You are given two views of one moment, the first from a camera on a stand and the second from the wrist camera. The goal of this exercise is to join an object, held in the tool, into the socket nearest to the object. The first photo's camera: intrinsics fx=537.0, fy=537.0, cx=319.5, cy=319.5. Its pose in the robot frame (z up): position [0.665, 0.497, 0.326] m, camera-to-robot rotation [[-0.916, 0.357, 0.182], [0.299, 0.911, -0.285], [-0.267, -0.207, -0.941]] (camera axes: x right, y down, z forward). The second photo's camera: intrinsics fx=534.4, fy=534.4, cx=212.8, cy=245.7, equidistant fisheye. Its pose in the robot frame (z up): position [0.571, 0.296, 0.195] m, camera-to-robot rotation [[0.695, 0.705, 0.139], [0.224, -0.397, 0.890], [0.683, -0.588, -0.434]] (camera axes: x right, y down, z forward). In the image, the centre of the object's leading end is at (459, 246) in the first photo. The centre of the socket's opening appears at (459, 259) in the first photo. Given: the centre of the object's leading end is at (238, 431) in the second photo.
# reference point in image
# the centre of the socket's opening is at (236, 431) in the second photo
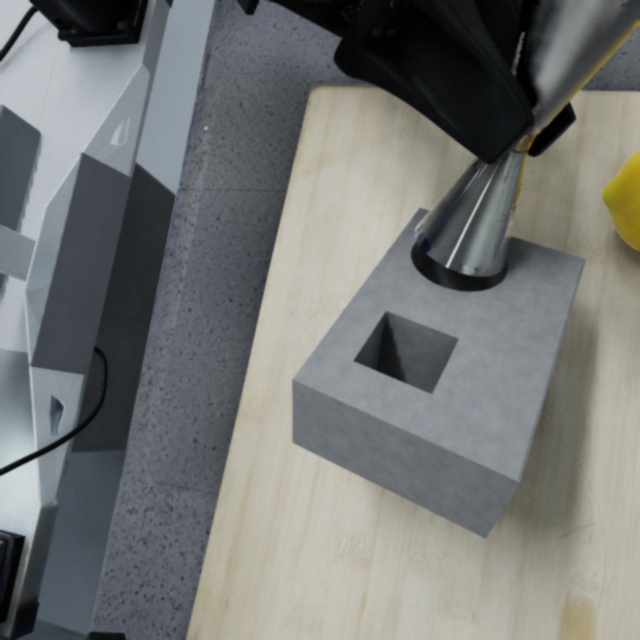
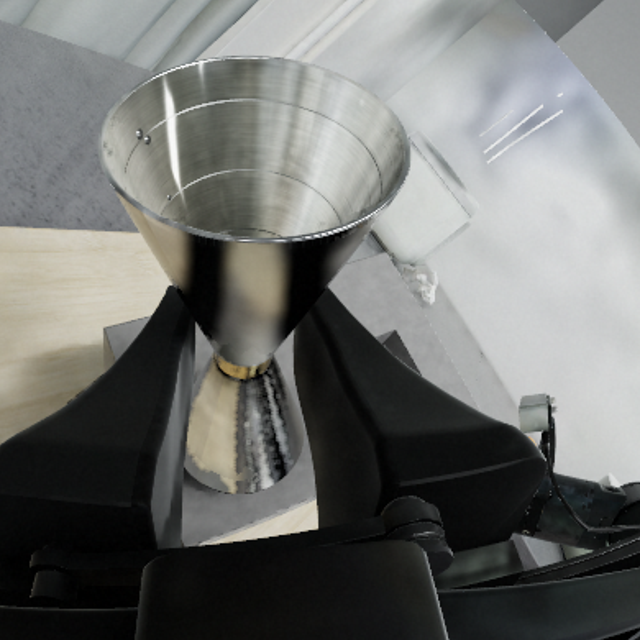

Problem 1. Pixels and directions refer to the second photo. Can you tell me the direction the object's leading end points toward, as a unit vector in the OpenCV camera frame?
[0.02, 0.67, 0.74]

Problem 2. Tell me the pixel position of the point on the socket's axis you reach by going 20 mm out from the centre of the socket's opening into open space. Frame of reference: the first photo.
(469, 221)

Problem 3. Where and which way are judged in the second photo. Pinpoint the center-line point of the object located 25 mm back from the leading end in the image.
(241, 397)

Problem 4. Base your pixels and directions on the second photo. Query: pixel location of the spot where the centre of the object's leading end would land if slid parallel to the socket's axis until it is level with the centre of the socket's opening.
(235, 436)

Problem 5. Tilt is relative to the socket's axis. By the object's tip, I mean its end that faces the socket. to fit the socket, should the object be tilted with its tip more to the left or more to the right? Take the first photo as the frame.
right

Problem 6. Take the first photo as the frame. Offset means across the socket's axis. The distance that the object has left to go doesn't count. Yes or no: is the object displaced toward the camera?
No

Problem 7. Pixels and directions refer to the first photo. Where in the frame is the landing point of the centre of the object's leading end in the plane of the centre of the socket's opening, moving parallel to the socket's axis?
(456, 256)

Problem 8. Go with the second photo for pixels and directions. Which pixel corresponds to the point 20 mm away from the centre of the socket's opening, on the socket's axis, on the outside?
(250, 412)

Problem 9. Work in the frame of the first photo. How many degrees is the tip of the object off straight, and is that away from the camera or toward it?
6°, toward the camera

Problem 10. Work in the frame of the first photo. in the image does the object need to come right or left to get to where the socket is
right

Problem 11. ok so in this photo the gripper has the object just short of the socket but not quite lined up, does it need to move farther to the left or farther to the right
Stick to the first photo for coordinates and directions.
farther to the right

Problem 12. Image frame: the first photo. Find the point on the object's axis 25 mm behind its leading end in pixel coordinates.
(484, 196)

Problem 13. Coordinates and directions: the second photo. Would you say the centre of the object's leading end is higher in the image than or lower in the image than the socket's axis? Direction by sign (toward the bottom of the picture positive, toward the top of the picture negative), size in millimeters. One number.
1.8

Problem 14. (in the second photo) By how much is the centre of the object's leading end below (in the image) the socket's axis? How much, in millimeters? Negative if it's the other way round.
1.8
